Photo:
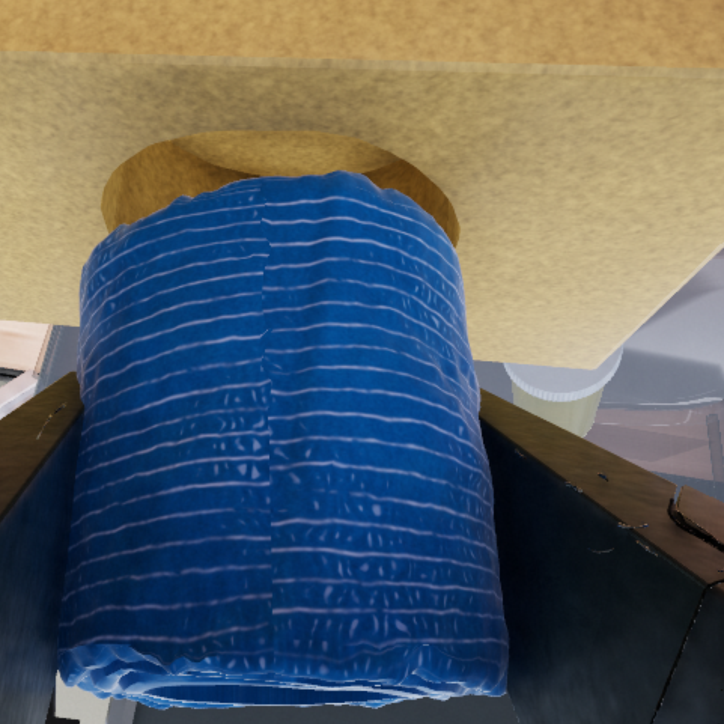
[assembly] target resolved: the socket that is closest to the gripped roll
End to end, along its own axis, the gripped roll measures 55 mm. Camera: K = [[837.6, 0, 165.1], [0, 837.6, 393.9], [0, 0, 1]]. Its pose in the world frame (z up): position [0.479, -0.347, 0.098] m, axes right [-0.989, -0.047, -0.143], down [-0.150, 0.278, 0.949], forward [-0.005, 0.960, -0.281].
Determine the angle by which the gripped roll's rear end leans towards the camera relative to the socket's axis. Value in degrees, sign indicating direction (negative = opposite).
6
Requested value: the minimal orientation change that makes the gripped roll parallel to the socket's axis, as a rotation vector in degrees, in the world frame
[-7, 6, 0]
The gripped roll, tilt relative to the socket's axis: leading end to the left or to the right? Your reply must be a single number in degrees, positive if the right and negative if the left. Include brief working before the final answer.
Leading end at (264, 271)
50 mm back along its center line: (272, 655)
If it were straight, that would be at (218, 653)
The difference has a component of 53.4 px to the right
At about 8.72 px/mm, that's 53.4 / 8.72 = 6.1 mm
Its rear end leans asin(6.1 / 50) = 7° that way, so its leading end points to the left
=> -7
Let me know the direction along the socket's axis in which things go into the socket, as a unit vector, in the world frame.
[0.00, 0.00, -1.00]
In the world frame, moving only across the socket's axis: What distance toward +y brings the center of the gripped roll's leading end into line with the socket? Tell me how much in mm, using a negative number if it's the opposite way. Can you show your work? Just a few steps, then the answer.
Move to the right ≈ 0.4 mm, along [-0.99, -0.11, 0.00]
Move further from the camera ≈ 6.1 mm, along [-0.11, 0.99, 0.00]
y: 0.4 × -0.11 + 6.1 × 0.99 = 6.0 mm
=> 6.0
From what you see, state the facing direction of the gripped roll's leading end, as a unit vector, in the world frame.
[0.11, 0.12, -0.99]
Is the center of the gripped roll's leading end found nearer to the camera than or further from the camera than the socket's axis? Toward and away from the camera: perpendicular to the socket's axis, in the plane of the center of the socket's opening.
Nearer
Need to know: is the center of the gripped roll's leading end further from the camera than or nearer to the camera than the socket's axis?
Nearer
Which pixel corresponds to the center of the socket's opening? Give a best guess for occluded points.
(271, 232)
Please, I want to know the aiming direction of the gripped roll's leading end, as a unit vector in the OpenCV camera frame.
[0.03, -0.92, 0.39]
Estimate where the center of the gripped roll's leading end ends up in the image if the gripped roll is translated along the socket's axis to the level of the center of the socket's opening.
(271, 210)
